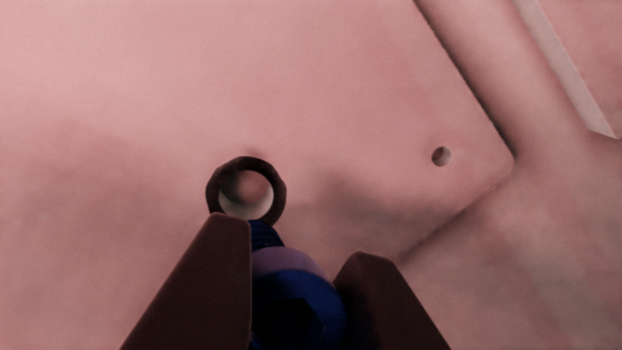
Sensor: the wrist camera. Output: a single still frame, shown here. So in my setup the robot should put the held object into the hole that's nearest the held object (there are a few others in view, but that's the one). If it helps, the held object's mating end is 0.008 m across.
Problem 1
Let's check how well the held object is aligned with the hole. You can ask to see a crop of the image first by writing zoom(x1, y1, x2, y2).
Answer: zoom(130, 80, 400, 350)
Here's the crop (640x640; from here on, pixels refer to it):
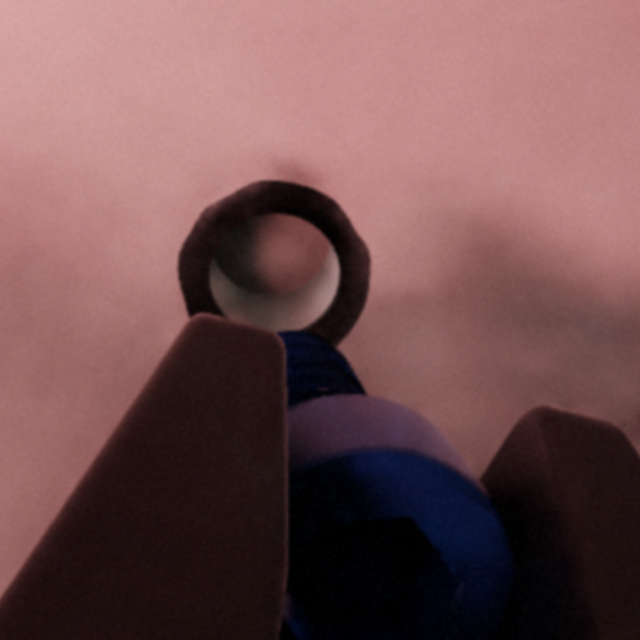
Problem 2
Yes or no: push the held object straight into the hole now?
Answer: No. Tilt the held object's tail end 5° left and 3° farther from the camera, pivoting on its leading end. Move the held object 3 mm closer to the camera. Then push it straight in.
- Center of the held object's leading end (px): [286, 394]
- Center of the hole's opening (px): [274, 276]
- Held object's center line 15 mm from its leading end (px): [324, 485]
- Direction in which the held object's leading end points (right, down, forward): [-0.21, -0.19, 0.96]
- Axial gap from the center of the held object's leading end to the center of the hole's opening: 15 mm
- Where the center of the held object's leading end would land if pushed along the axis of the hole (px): [277, 312]
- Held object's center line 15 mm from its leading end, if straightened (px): [299, 505]
